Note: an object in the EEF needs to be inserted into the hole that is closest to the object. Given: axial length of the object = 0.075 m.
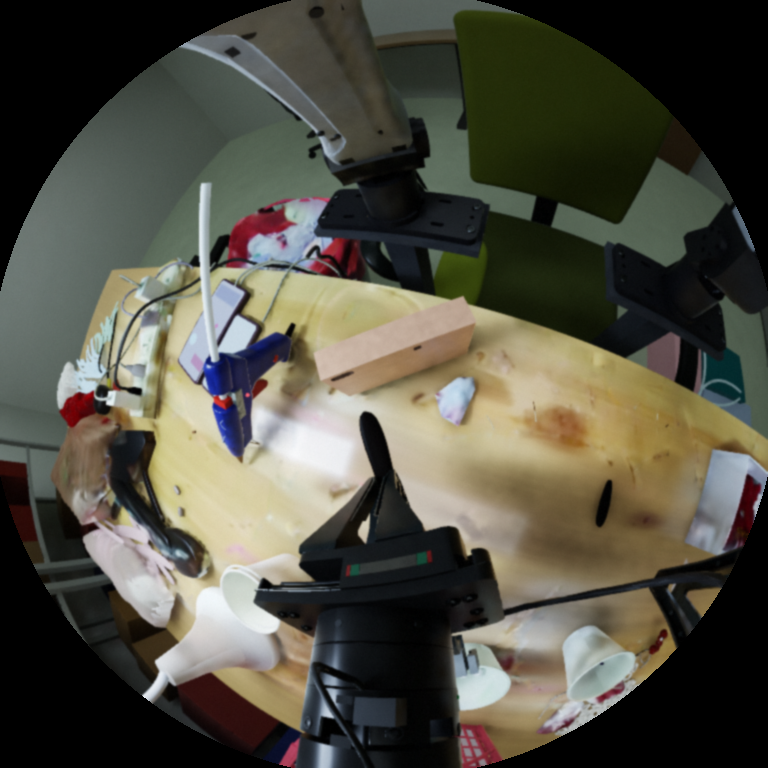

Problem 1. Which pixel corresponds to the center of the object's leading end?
[365, 411]
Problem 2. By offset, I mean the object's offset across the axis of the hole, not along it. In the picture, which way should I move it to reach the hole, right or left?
left
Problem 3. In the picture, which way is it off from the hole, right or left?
right
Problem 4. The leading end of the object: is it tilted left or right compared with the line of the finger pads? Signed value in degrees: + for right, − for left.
1
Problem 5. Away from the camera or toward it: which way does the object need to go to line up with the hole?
away
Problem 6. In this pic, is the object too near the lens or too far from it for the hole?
Too near
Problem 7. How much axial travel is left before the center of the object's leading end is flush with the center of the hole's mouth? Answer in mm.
30.7 mm
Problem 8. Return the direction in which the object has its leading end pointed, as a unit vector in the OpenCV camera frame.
[-0.29, -0.93, 0.22]
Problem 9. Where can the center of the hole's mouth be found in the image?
[342, 376]
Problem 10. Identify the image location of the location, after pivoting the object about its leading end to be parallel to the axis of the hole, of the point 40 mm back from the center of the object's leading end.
[382, 467]
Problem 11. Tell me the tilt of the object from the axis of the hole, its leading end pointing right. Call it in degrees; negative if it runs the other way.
1
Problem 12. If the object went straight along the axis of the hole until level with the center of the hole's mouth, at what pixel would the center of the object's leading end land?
[352, 371]
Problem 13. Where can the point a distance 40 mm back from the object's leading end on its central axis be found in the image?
[381, 467]
